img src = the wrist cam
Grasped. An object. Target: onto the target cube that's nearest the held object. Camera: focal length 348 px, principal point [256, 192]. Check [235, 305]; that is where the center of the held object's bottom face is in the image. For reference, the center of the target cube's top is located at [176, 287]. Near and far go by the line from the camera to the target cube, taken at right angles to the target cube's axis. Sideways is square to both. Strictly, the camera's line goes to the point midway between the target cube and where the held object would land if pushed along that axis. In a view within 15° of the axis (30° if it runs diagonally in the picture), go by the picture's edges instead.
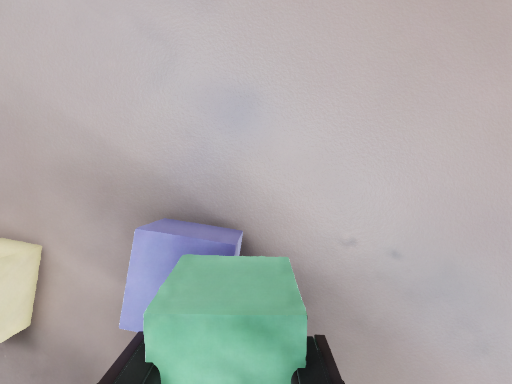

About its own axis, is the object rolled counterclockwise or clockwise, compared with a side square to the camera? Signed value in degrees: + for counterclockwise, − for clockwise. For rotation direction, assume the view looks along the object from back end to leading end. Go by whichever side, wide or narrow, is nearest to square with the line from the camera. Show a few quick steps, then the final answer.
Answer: Across its leading end, its midline runs from [183, 304] to [287, 306]
Square to the camera, that would run from [183, 299] to [287, 311]
So it's rolled about 6° counterclockwise
=> 6
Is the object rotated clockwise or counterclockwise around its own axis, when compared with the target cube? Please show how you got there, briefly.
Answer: Across its leading end, its midline runs from [183, 304] to [287, 306]
Matched to the target cube, that would run from [183, 297] to [286, 313]
So it's rolled about 9° counterclockwise
=> Counterclockwise
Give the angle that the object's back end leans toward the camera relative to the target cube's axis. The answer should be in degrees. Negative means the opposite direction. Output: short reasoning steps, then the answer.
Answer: Leading end at [235, 305]
50 mm back along its center line: [228, 367]
If it were straight, that would be at [225, 349]
The difference has a component of 15.6 px away from the camera
At about 2.43 px/mm, that's 15.6 / 2.43 = 6.4 mm
Its back end leans asin(6.4 / 50) = 7° that way, so its leading end points toward the camera
=> -7
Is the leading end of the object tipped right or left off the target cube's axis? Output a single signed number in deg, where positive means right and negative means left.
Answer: -5
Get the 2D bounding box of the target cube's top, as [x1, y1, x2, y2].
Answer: [117, 226, 237, 348]
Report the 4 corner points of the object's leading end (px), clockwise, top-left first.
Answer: [181, 253], [289, 255], [286, 354], [184, 353]
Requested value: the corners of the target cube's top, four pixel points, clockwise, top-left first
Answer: [134, 226], [237, 244], [219, 348], [117, 329]
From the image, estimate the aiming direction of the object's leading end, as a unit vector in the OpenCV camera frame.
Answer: [0.00, -0.18, 0.98]
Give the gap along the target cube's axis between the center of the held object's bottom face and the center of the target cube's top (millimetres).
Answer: 6.7 mm
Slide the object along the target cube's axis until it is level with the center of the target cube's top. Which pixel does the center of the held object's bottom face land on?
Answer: [236, 301]
